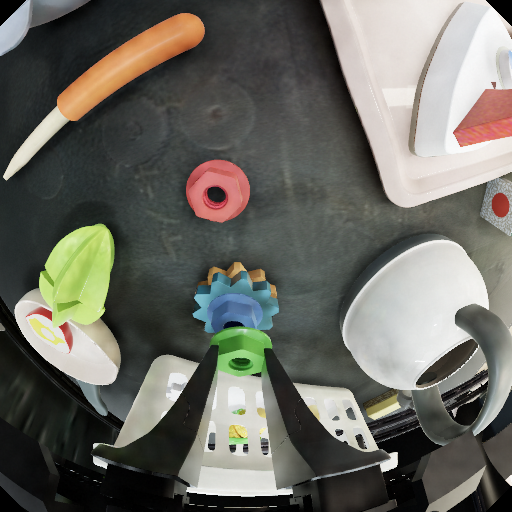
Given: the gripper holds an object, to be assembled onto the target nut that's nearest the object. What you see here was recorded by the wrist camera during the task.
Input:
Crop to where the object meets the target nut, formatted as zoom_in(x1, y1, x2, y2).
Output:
zoom_in(210, 280, 310, 380)
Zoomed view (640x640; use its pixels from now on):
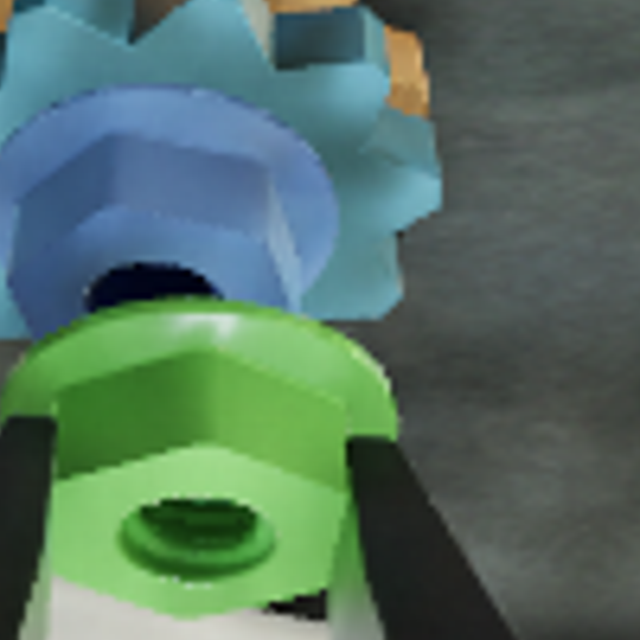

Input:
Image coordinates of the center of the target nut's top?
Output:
[154, 311]

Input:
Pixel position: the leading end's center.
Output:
[197, 423]

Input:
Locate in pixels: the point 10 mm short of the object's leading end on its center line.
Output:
[196, 518]

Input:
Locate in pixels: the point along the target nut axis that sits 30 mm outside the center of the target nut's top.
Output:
[141, 599]

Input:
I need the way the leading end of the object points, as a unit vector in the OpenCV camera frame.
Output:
[-0.04, -0.52, 0.85]

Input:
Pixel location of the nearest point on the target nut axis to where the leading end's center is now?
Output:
[150, 401]

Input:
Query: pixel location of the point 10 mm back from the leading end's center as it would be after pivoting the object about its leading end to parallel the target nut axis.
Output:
[195, 518]

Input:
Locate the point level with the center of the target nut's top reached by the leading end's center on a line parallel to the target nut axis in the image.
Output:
[199, 332]

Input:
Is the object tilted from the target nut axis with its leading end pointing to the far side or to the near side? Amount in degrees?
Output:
0°

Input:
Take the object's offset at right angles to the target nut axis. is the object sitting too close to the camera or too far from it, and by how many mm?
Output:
too far from the camera, 2.7 mm

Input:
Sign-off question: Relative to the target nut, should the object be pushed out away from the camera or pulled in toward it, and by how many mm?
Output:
In toward the camera, 2.7 mm
